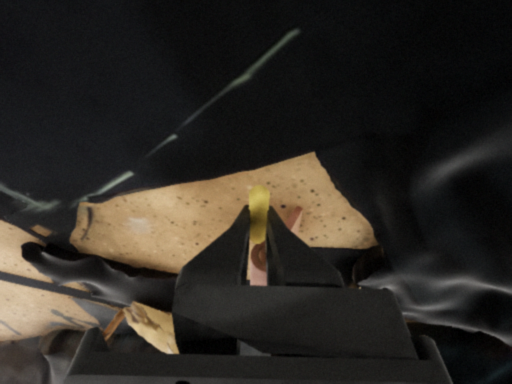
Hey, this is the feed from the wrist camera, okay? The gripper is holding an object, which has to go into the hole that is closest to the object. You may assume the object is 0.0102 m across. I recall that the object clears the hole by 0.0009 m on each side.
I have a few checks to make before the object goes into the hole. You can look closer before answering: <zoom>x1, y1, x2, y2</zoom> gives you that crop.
<zoom>210, 200, 310, 300</zoom>
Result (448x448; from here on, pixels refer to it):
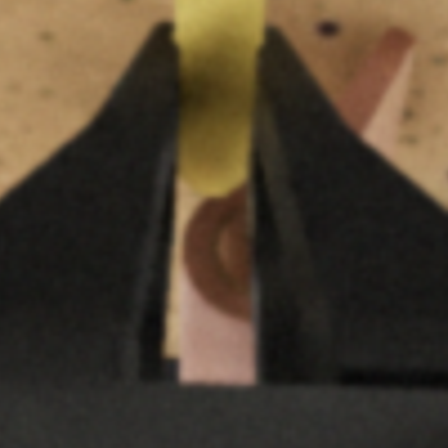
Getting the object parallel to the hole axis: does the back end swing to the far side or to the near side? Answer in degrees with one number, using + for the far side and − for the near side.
-6
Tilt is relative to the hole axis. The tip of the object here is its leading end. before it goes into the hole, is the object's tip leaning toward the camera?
yes
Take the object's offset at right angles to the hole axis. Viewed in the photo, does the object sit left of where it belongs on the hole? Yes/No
Yes
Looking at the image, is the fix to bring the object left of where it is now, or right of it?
The fix is to bring it right.
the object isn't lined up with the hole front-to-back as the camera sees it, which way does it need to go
forward, toward the camera
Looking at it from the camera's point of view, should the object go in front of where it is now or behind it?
front
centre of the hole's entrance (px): (265,248)
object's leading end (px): (212,178)
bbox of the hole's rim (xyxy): [218, 208, 312, 290]
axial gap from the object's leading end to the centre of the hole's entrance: 9.0 mm
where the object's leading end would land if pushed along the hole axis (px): (211,215)
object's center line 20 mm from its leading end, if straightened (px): (215,84)
